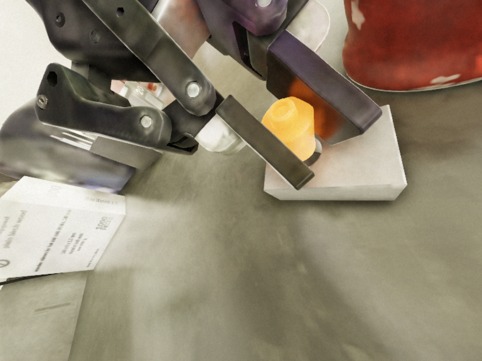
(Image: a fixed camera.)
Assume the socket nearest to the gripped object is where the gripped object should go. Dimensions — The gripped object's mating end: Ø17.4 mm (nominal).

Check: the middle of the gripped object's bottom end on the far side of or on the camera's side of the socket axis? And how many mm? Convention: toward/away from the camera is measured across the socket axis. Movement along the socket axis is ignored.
far side, 0.2 mm
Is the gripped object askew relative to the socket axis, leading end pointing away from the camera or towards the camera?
away
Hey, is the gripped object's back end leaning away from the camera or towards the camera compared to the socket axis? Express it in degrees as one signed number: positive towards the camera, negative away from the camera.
7
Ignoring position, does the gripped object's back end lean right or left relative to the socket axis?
right
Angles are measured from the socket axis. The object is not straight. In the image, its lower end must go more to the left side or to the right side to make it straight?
right
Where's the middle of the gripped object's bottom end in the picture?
[297, 147]
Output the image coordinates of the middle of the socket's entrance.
[301, 152]
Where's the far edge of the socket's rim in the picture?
[293, 140]
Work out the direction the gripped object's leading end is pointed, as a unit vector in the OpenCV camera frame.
[0.53, 0.24, 0.81]
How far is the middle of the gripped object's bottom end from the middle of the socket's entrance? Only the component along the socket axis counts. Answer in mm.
4.8 mm
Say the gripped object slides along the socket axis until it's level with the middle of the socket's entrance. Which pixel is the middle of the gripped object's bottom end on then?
[300, 152]
